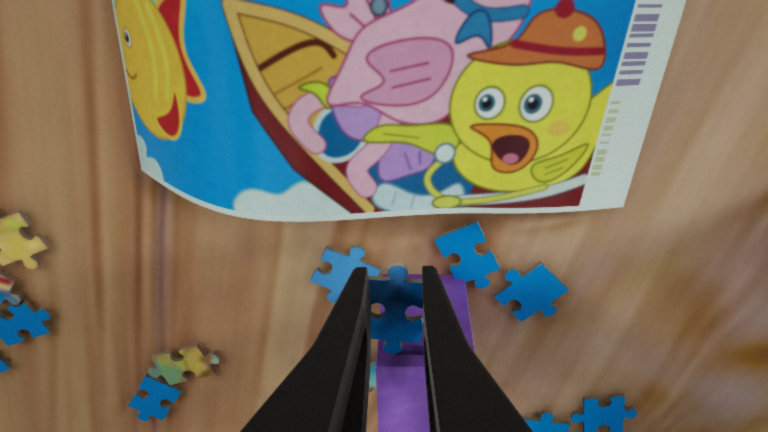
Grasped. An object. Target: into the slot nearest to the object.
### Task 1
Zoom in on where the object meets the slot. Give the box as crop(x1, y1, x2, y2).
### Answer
crop(280, 192, 520, 432)
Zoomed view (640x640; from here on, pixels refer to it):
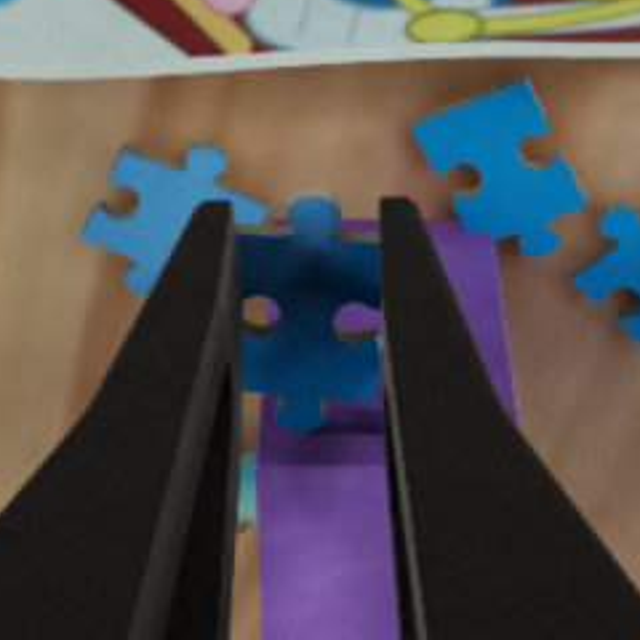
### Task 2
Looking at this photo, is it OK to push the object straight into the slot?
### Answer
Not yet. Swing the object's tail end 4 degrees to the left, pivoting on its leading end. Shift the object 9.6 mm to the right and 2.9 mm further from the camera. Then push it straight in.
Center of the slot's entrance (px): [390, 421]
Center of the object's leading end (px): [299, 425]
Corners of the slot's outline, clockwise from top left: [309, 407], [470, 409], [472, 435], [309, 433]
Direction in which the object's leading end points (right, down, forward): [-0.04, 0.86, 0.51]
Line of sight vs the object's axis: 46 degrees
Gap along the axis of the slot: 2.0 mm
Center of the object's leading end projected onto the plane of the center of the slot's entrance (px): [300, 439]
